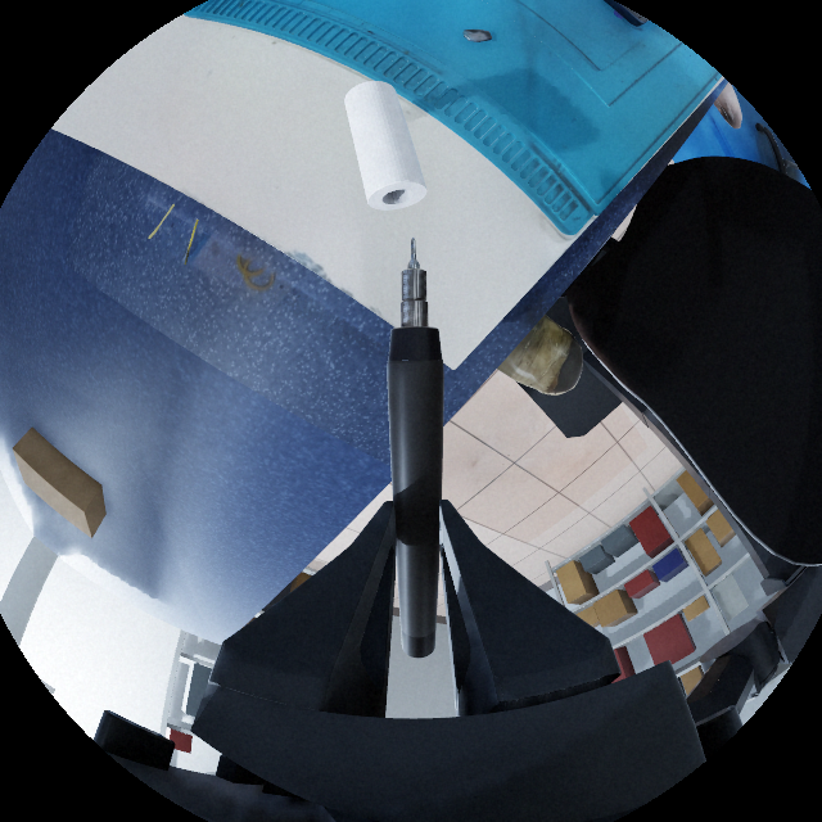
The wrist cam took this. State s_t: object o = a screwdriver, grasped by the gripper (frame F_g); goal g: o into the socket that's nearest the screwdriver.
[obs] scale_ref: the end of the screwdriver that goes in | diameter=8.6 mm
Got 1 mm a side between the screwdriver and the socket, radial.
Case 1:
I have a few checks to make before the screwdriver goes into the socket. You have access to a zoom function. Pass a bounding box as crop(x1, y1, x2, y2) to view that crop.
crop(330, 150, 490, 310)
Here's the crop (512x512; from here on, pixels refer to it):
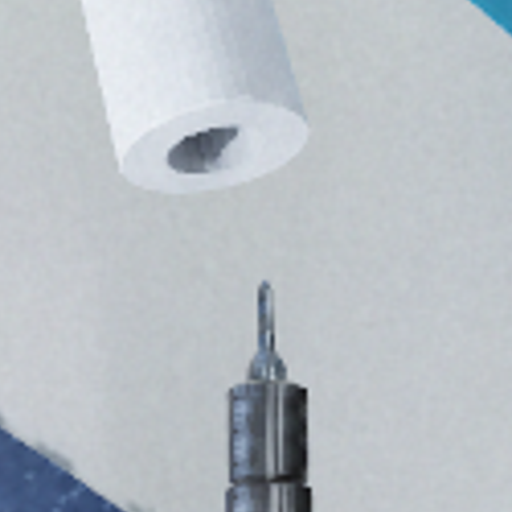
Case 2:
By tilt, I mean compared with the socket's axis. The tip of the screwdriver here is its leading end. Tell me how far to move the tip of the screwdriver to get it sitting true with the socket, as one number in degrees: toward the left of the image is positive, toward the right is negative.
11°
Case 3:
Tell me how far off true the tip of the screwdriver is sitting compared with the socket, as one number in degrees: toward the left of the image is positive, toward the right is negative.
-11°
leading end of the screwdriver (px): [264, 279]
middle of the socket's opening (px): [215, 150]
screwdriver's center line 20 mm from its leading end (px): [268, 470]
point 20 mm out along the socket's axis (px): [257, 319]
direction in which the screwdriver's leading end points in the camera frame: [-0.02, -0.98, -0.21]
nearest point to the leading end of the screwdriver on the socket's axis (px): [248, 282]
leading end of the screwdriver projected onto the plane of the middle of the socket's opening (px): [231, 148]
